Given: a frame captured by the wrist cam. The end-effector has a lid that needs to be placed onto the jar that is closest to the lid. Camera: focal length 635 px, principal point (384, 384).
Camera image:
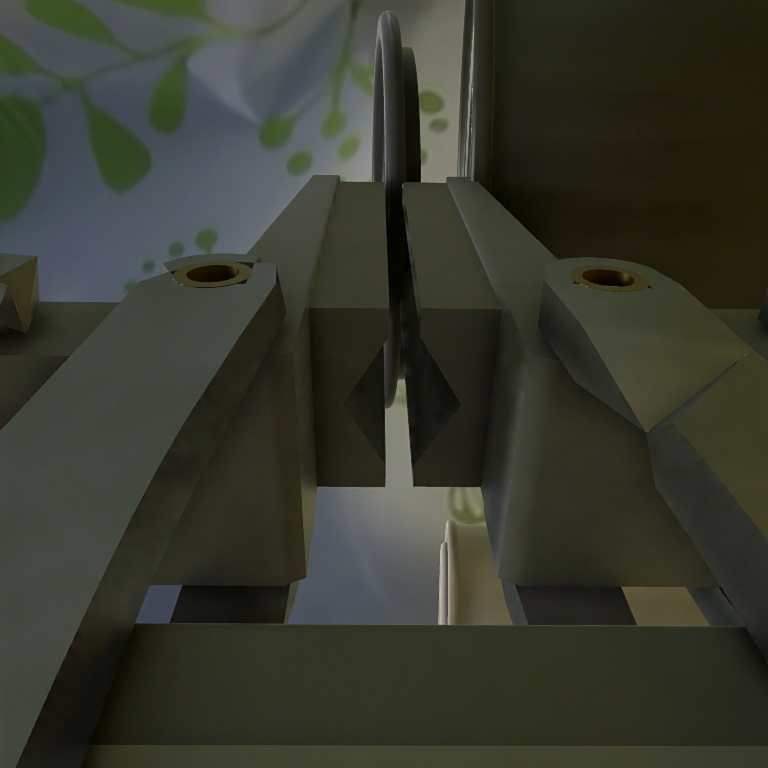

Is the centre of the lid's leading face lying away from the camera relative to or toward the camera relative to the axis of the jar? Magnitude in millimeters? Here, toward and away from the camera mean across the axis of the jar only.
Can't tell exactly from this view: somewhere between 23 mm toward and 5 mm away. I'd look again from closer, or from another side.
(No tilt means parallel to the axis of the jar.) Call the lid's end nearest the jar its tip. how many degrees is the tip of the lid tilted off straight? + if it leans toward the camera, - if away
-7.8°
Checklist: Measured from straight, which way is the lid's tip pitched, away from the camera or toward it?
The tip is pitched 7.8° away from the camera.
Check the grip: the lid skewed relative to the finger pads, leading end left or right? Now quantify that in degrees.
87.8° right
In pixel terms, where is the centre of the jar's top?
(461, 194)
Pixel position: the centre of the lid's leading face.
(404, 222)
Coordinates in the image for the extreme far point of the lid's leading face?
(394, 219)
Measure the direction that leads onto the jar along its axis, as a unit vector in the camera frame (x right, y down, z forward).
[1.00, 0.02, -0.08]
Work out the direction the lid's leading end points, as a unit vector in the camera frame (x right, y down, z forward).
[1.00, 0.00, 0.05]
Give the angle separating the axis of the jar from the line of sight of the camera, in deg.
88.3
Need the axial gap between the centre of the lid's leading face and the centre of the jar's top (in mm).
13
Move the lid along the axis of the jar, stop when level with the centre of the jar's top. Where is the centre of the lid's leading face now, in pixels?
(461, 223)
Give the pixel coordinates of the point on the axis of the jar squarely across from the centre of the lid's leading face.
(406, 194)
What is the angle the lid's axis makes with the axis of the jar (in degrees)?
7.8
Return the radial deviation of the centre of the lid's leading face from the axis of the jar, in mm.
10
